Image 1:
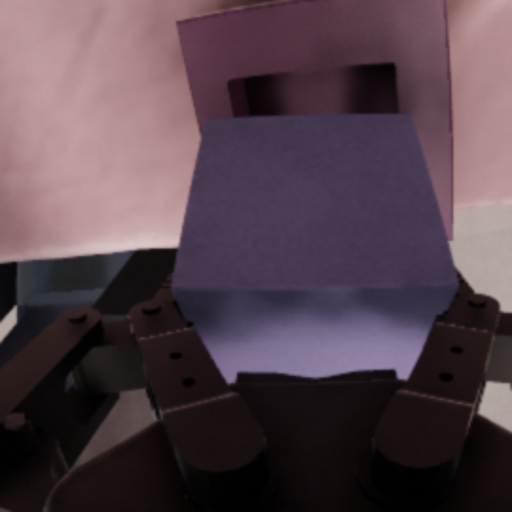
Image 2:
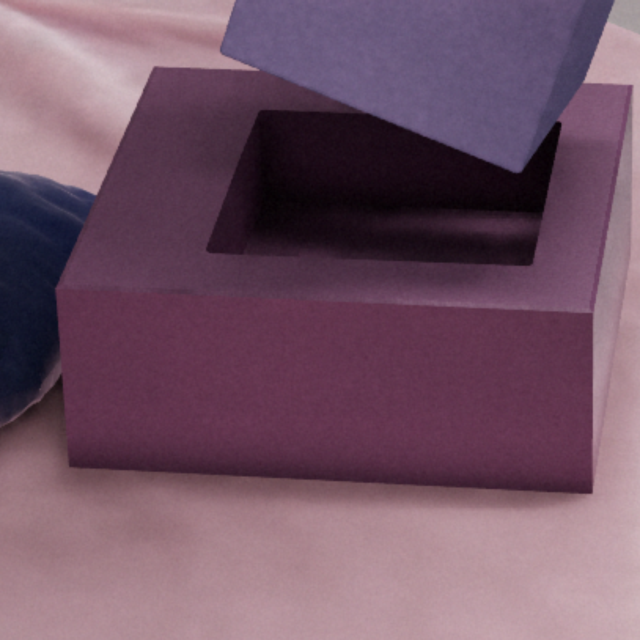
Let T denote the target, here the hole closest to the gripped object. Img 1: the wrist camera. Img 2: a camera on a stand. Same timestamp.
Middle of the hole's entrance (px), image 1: (319, 149)
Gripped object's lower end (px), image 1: (310, 188)
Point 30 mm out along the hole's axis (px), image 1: (310, 177)
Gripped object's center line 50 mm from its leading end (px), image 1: (313, 297)
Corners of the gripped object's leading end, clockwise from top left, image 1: (205, 117), (411, 111), (390, 242), (232, 247)
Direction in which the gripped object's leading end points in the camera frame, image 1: [-0.01, -0.72, 0.69]
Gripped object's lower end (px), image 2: (406, 70)
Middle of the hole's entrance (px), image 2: (389, 185)
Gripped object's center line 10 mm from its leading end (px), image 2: (420, 30)
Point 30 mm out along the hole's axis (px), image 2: (386, 65)
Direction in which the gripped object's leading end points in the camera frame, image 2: [-0.32, 0.86, 0.41]
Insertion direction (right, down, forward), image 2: [0.02, 0.87, 0.49]
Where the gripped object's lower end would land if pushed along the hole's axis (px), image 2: (409, 187)
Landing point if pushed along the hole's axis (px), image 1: (319, 159)

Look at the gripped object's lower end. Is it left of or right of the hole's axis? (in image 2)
Right

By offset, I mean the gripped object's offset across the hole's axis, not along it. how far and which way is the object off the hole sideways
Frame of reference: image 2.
5 mm right

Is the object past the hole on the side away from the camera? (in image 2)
No

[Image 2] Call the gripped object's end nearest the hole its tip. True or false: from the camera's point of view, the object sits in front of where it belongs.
True

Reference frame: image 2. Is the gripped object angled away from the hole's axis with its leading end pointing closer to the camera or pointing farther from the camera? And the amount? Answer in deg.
Closer, 4°

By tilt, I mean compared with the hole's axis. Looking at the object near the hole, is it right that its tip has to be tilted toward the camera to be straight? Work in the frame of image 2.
No

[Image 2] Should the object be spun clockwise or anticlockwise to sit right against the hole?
anticlockwise

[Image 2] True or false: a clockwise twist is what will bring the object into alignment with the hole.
False
